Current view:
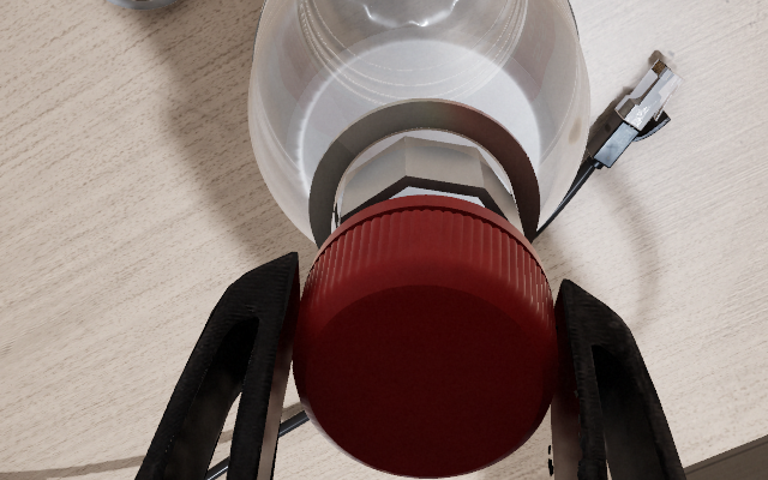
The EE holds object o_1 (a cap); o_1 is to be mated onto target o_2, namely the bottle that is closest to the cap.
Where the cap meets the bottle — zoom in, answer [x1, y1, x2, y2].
[150, 50, 530, 430]
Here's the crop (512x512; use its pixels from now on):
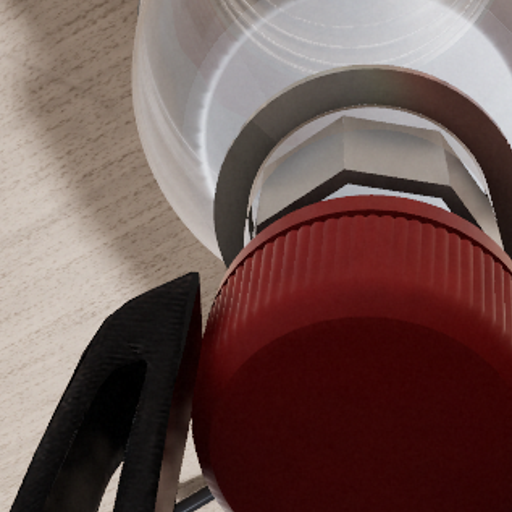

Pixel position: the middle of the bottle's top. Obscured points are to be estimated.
(373, 290)

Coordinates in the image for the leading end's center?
(373, 343)

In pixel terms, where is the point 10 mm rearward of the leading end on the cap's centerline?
(370, 404)

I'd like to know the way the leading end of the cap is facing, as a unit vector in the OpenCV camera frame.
[0.07, -0.47, 0.88]

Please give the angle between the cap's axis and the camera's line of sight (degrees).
32

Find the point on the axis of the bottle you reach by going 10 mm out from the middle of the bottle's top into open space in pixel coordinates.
(376, 346)

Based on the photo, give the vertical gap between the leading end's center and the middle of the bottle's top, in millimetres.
4

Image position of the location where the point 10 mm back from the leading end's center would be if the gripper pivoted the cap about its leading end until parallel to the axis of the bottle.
(376, 404)

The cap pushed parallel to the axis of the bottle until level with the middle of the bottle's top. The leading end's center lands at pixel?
(371, 320)

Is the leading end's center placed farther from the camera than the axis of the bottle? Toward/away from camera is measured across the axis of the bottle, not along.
Yes

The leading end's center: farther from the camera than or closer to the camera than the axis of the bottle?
Farther

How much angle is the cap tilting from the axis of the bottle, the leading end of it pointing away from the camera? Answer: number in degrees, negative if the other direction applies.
0

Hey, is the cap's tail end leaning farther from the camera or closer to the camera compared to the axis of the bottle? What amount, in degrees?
0°

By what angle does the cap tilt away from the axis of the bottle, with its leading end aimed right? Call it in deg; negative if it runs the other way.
3

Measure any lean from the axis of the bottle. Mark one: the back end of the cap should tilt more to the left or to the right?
right
